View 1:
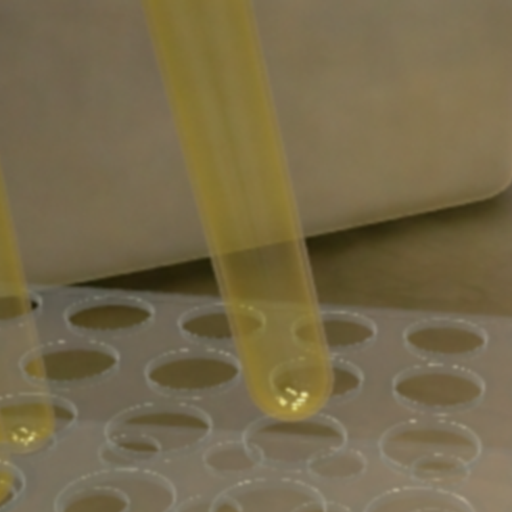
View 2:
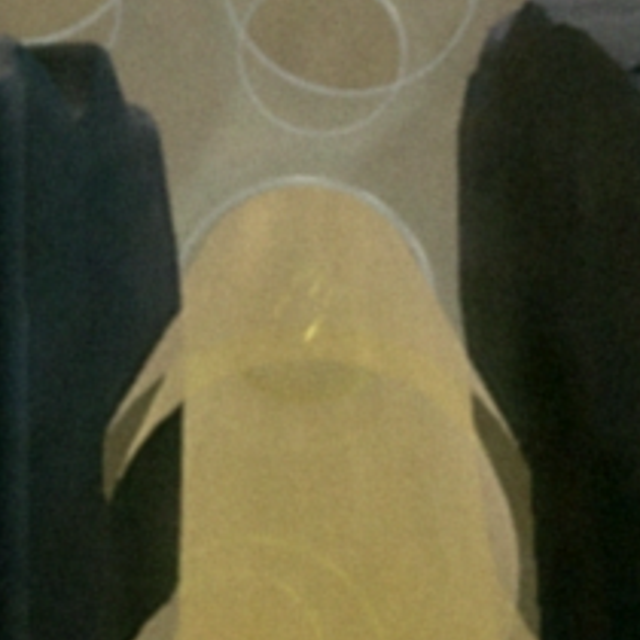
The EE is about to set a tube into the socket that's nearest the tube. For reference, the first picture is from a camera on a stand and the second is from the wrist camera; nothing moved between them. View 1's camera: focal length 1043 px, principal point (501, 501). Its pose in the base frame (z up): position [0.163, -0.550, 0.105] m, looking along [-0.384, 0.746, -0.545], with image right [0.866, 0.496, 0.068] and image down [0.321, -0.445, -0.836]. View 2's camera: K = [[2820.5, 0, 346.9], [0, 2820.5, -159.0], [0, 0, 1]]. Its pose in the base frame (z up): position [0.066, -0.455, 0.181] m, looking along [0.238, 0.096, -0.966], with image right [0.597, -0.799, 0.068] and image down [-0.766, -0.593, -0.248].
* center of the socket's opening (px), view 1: (295, 435)
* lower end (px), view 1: (299, 416)
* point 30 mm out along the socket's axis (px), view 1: (285, 221)
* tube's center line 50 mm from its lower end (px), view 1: (200, 16)
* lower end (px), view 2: (305, 292)
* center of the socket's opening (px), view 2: (302, 311)
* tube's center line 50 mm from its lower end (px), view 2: (306, 429)
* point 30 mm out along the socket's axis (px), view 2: (340, 248)
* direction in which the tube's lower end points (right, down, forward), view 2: [-0.02, 0.07, 1.00]
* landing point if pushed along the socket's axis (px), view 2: (301, 297)
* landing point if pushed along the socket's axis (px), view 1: (300, 435)

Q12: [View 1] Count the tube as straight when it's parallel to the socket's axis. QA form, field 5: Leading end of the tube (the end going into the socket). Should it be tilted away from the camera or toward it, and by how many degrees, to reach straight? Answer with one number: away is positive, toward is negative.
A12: 3.6°

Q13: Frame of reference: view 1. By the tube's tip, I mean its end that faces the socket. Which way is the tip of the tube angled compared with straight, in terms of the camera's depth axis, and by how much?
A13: Toward the camera, 3.6°

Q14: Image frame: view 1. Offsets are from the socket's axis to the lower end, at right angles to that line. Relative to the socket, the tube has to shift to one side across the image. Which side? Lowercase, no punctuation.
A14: left

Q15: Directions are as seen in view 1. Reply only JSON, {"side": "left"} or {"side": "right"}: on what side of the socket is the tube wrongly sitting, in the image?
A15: {"side": "right"}

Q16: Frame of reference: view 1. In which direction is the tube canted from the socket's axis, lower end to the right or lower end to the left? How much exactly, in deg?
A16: right, 10.3°

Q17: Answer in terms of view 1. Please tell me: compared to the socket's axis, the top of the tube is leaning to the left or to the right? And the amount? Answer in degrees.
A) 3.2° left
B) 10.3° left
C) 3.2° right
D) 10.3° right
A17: B

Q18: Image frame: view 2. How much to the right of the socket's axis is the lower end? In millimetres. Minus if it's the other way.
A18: -0.1
